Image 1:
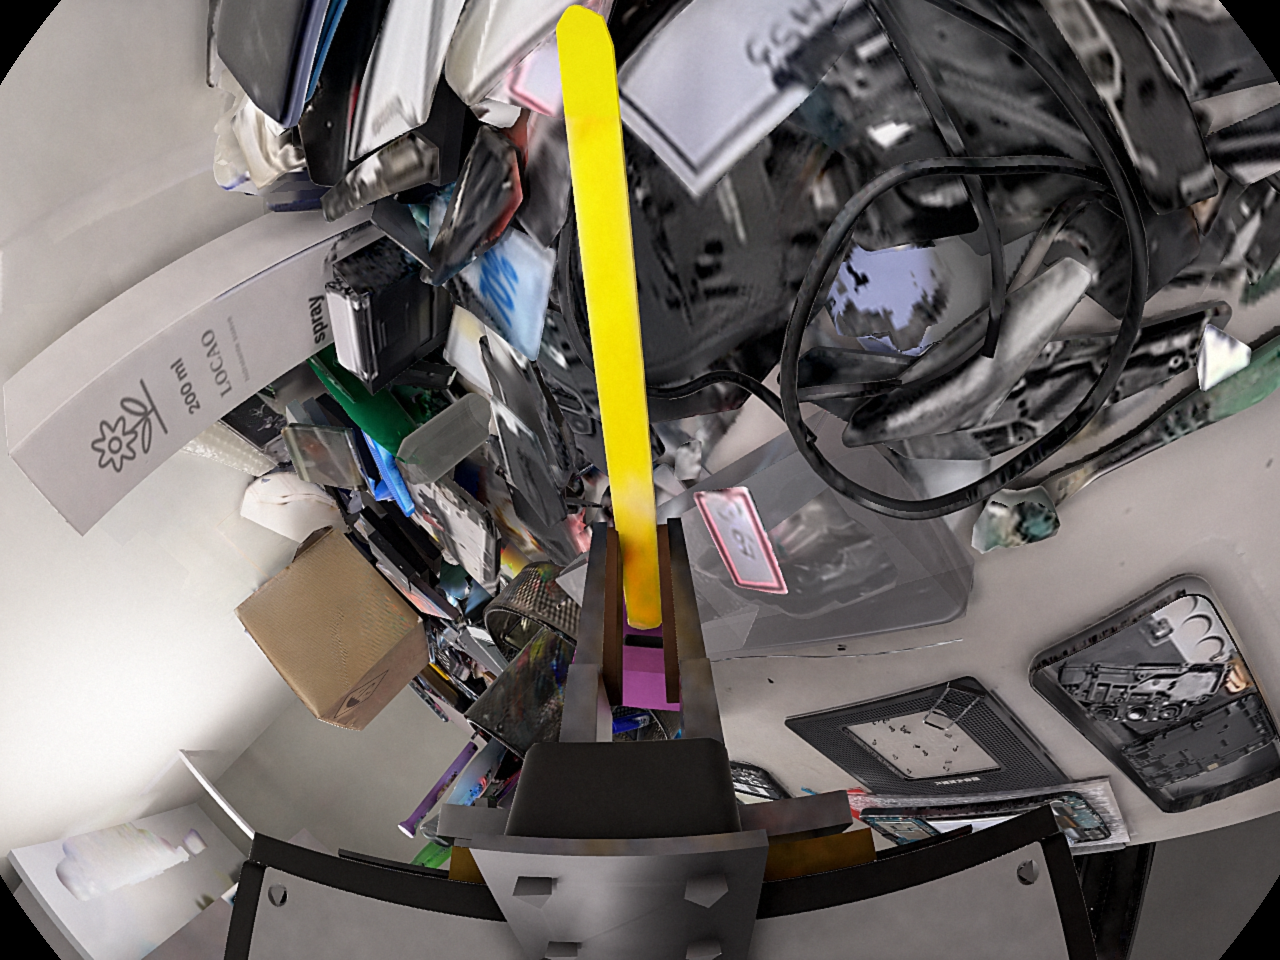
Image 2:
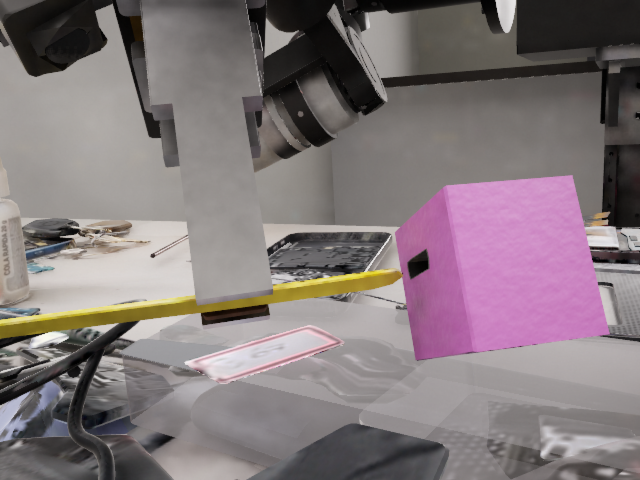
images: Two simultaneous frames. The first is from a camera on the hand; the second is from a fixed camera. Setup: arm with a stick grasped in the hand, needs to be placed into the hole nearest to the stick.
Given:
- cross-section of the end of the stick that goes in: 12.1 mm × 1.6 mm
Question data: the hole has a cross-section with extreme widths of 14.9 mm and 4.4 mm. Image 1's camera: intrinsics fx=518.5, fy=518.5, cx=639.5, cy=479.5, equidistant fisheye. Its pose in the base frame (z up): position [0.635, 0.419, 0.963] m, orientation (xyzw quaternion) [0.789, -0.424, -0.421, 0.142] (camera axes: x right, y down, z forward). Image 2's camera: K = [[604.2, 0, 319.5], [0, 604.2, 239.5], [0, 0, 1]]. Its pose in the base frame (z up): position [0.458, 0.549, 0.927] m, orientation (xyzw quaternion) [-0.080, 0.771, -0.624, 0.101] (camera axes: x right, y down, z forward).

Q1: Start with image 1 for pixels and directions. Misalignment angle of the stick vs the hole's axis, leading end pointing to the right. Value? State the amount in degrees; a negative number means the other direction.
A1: -0.7
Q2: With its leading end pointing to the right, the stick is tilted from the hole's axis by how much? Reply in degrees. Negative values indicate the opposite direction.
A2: -0.7
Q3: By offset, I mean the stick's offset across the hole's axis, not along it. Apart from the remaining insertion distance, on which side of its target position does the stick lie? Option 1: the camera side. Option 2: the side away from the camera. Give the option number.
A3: 2
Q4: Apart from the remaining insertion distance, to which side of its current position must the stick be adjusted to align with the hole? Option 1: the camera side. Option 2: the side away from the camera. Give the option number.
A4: 1
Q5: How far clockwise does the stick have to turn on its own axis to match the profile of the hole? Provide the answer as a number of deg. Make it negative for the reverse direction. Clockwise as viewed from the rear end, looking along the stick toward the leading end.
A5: 8.0
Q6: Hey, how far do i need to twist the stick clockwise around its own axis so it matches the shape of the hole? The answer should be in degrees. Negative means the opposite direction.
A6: 8.0
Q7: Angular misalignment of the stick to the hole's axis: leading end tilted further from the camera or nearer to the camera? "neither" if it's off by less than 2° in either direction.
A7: neither
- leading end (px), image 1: (646, 628)
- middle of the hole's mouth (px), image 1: (646, 641)
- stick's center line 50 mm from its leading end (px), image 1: (634, 523)
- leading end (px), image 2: (402, 275)
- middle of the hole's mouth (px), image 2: (417, 264)
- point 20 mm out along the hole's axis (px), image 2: (337, 273)
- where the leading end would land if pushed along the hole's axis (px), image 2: (419, 274)
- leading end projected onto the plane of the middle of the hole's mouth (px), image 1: (647, 635)
